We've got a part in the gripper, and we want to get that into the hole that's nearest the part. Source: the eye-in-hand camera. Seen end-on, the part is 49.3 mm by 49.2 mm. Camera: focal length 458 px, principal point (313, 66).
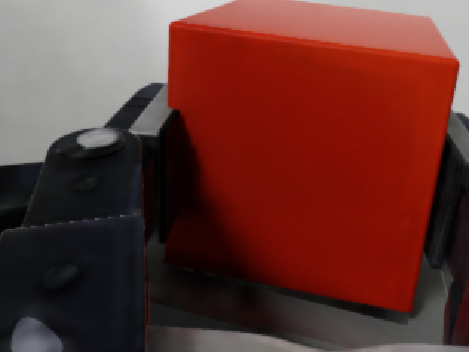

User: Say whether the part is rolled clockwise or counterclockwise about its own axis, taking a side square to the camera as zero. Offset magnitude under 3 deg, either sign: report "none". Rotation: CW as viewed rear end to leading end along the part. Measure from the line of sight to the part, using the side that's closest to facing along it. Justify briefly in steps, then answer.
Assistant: Across its leading end, its midline runs from (208, 200) to (406, 237)
Square to the camera, that would run from (204, 206) to (405, 230)
So it's rolled about 6° clockwise
Final answer: Clockwise
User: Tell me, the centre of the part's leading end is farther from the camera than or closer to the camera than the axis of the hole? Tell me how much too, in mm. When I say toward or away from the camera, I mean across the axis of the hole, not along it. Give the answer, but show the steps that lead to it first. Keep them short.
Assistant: Leading end at (305, 218), hole at (300, 229)
Gap along the axis ≈ 4.3 mm
Pushed straight in, it lands at (301, 234)
Its miss has a component of 4.7 px closer to the camera
Scale that way ≈ 2.14 px/mm
Offset = 4.7 / 2.14 = 2.2 mm
Final answer: Closer, 2.2 mm
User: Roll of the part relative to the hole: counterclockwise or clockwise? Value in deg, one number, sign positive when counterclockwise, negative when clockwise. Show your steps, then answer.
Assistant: Across its leading end, its midline runs from (208, 200) to (406, 237)
Matched to the hole, that would run from (207, 201) to (406, 236)
So it's rolled about 1° clockwise
Final answer: -1
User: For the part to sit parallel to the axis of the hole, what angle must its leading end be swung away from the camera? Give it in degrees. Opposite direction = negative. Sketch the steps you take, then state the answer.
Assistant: Leading end at (305, 218)
30 mm back along its center line: (317, 102)
If it were straight, that would be at (327, 100)
The difference has a component of 3.0 px closer to the camera
At about 1.08 px/mm, that's 3.0 / 1.08 = 2.8 mm
Its rear end leans asin(2.8 / 30) = 5° that way, so its leading end points farther from the camera
Final answer: -5
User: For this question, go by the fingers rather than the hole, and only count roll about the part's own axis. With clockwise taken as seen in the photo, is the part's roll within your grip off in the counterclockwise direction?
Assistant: No
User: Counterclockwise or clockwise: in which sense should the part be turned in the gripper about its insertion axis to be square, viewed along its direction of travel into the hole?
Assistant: Counterclockwise
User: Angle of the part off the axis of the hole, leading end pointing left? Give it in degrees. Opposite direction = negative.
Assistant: -4
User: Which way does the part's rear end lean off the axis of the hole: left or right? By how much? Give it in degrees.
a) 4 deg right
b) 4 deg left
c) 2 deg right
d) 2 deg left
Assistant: b
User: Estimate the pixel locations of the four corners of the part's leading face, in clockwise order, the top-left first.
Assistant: (239, 158), (403, 186), (412, 317), (162, 265)
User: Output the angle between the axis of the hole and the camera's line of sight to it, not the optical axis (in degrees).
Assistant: 60 deg
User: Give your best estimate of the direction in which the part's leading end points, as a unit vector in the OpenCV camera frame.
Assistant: [-0.10, 0.96, 0.26]
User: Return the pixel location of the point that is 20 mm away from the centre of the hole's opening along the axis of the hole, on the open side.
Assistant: (315, 154)
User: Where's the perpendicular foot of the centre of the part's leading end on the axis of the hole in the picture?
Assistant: (303, 213)
